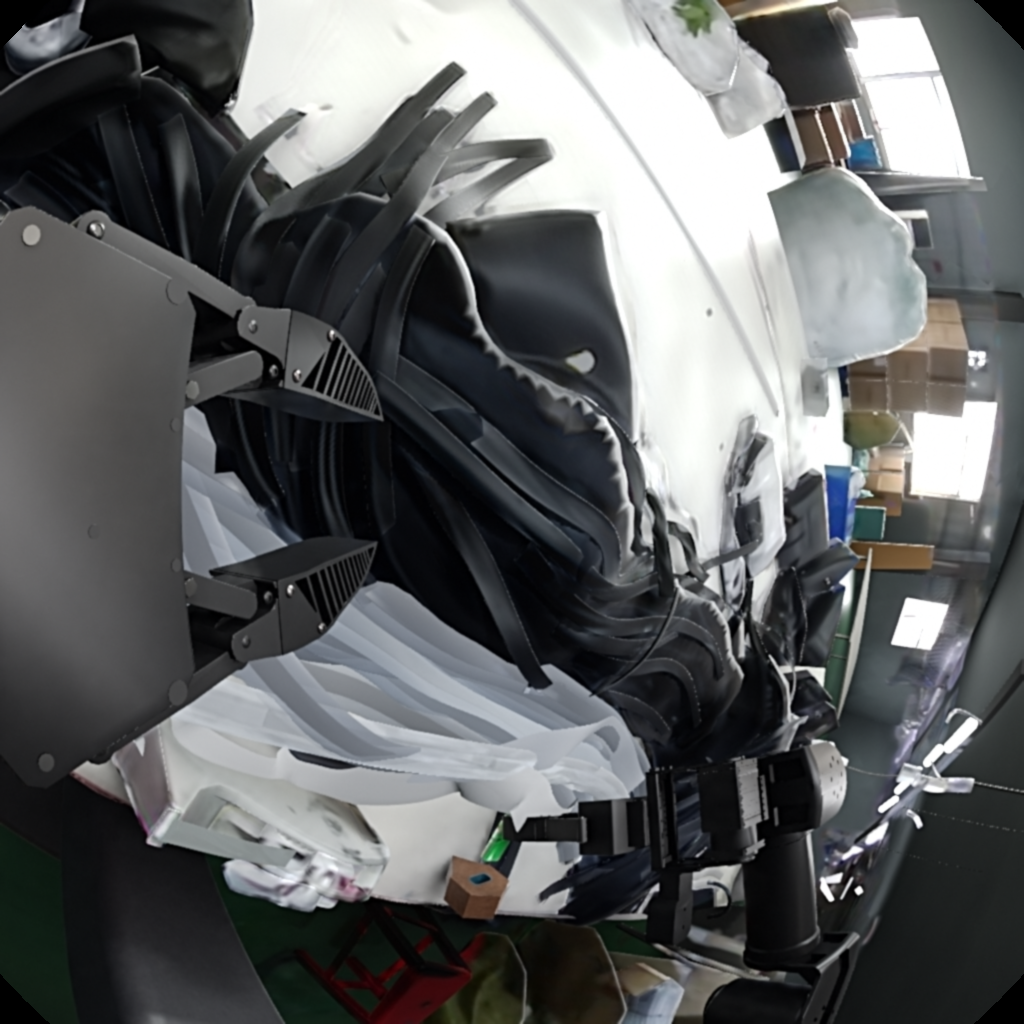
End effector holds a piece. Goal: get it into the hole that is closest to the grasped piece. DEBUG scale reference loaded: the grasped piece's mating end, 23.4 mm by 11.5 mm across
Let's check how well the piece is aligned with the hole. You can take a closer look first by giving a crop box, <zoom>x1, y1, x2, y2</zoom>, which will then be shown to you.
<zoom>420, 800, 520, 900</zoom>
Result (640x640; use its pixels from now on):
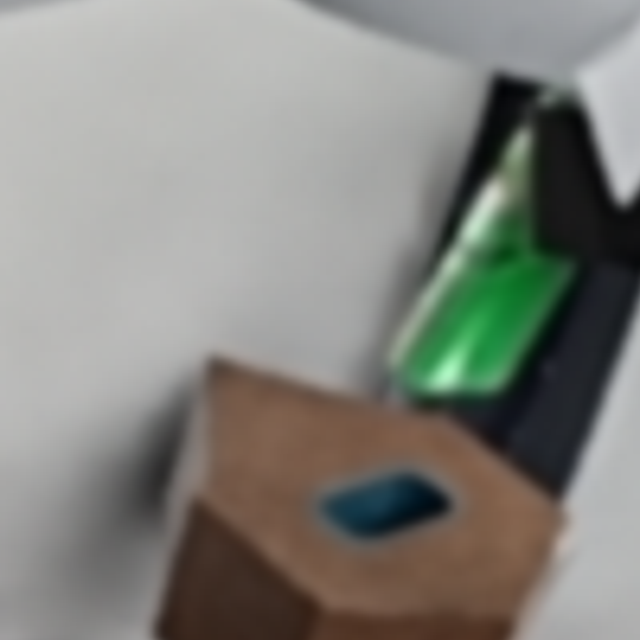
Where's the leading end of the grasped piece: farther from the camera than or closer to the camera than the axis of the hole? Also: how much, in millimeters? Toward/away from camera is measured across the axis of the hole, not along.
Farther, 2.5 mm
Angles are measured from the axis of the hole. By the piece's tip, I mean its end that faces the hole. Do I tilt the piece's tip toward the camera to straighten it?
No.
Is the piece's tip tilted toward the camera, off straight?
Yes.
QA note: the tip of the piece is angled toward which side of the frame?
Left
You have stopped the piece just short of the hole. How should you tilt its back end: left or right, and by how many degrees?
Left, 10.9°
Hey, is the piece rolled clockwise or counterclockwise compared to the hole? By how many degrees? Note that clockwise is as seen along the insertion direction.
Clockwise, 7.2°
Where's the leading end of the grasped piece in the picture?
(439, 381)
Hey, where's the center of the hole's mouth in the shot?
(387, 505)
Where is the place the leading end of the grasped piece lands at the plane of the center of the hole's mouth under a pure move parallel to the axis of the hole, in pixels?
(399, 500)
